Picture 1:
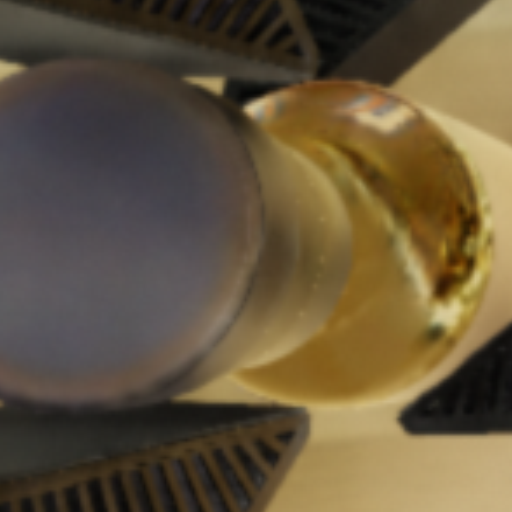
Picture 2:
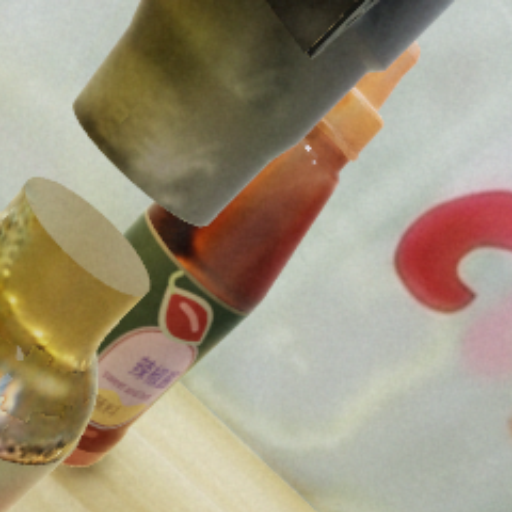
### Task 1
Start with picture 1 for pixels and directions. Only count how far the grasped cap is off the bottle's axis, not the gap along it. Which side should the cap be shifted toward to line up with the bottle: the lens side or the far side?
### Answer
the far side

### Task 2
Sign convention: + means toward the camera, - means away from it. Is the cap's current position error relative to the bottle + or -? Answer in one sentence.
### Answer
The error is +.

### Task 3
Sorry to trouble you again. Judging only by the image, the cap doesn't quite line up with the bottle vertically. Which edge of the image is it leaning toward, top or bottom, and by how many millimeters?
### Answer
Bottom, 2.6 mm

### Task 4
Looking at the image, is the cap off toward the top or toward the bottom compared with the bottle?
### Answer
It's off toward the bottom of the image.

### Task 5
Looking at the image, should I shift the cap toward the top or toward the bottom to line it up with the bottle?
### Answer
Shift it toward the top of the image.
